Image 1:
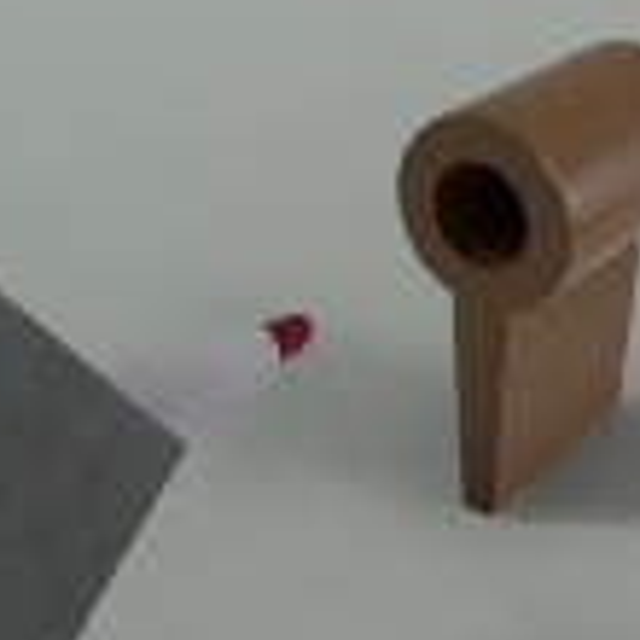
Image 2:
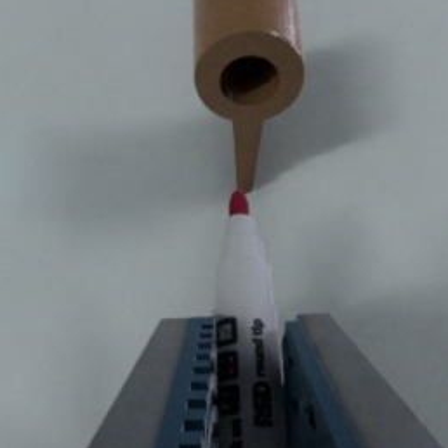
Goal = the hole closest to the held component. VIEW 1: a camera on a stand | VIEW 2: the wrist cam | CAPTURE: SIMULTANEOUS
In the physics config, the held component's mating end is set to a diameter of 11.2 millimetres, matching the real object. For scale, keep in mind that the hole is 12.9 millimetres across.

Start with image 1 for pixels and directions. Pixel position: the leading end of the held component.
(309, 322)

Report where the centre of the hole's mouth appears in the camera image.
(480, 216)

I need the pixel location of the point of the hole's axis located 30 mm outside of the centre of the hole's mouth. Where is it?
(295, 330)

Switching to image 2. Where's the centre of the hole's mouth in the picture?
(249, 82)

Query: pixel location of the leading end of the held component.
(238, 190)

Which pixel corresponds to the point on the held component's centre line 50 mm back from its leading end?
(250, 439)

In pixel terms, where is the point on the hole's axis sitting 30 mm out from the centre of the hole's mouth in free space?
(256, 206)

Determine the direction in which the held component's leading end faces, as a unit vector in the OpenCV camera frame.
[-0.05, -0.95, 0.30]

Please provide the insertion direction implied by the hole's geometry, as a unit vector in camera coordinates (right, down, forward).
[-0.04, -0.97, 0.25]

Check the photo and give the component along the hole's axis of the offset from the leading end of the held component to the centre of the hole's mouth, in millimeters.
24.4 mm

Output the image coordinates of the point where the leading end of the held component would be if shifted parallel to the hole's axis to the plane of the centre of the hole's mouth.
(233, 94)

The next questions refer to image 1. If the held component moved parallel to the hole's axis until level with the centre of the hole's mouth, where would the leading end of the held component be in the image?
(454, 232)

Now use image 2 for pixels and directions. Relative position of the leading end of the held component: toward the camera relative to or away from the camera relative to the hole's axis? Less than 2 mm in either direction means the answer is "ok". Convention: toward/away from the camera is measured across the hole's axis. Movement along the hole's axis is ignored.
away

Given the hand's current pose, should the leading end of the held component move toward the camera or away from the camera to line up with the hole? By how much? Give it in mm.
toward, 2.9 mm

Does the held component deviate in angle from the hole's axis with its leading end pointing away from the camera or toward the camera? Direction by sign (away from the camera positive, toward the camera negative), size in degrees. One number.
3

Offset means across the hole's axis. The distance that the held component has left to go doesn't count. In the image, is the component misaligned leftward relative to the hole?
Yes

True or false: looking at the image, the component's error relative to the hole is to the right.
False
